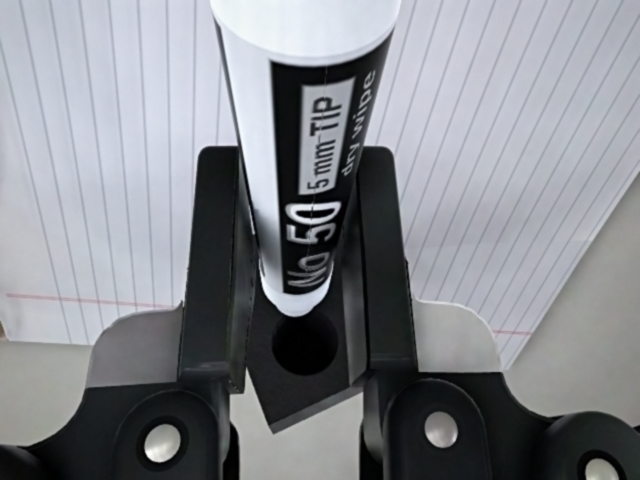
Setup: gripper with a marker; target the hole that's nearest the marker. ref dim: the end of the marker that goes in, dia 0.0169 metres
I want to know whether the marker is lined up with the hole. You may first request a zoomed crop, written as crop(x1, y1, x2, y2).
crop(200, 150, 470, 420)
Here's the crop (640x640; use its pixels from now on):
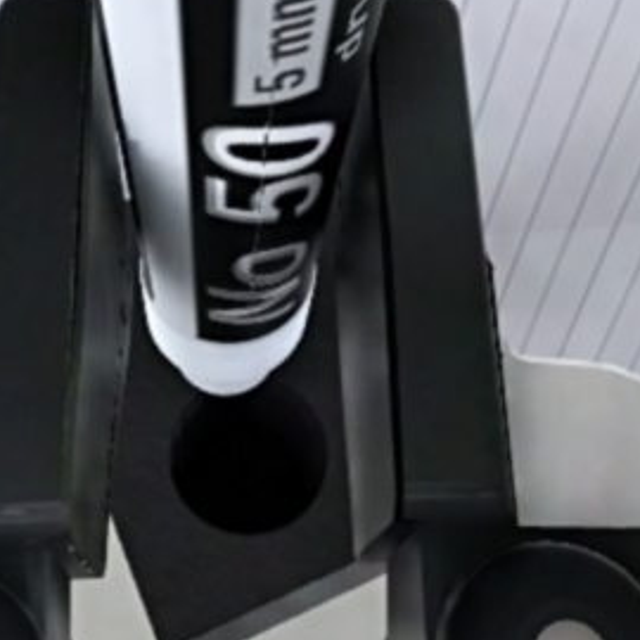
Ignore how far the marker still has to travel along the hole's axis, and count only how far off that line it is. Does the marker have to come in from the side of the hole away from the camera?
Yes
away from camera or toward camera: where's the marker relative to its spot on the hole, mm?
away from camera, 10.2 mm
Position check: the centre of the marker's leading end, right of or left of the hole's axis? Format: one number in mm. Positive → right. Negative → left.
-3.6
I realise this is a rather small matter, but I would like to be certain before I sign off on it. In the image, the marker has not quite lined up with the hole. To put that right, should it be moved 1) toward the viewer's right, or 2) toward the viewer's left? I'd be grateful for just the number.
1
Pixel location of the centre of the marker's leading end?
(225, 344)
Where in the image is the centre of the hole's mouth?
(248, 452)
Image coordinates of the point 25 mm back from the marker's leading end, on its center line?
(228, 258)
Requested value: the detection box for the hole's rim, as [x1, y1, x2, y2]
[168, 375, 328, 534]
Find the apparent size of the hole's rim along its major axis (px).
160
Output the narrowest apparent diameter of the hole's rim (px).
158
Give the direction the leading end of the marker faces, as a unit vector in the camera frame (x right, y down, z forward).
[-0.06, 0.44, 0.90]
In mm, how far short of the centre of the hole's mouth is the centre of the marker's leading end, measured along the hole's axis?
Unclear from nearly end-on: about 0 to 11 mm. A look from the side would settle it.
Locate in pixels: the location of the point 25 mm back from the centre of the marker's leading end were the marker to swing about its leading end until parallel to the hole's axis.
(228, 255)
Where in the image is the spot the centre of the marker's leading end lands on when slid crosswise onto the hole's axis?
(251, 432)
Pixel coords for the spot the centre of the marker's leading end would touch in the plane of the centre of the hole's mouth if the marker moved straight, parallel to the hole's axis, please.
(224, 369)
